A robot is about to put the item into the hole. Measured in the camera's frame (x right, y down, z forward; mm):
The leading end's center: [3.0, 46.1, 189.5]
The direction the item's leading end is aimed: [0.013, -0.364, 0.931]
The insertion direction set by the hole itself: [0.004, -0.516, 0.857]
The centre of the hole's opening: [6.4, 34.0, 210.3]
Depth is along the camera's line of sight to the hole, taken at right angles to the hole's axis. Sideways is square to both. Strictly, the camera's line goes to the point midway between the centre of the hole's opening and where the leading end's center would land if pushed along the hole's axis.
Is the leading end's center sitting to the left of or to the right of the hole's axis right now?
left
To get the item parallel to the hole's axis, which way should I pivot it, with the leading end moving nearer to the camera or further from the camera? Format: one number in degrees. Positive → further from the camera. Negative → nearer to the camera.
-10
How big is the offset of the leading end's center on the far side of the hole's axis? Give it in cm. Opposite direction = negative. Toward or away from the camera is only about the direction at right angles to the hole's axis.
-0.05
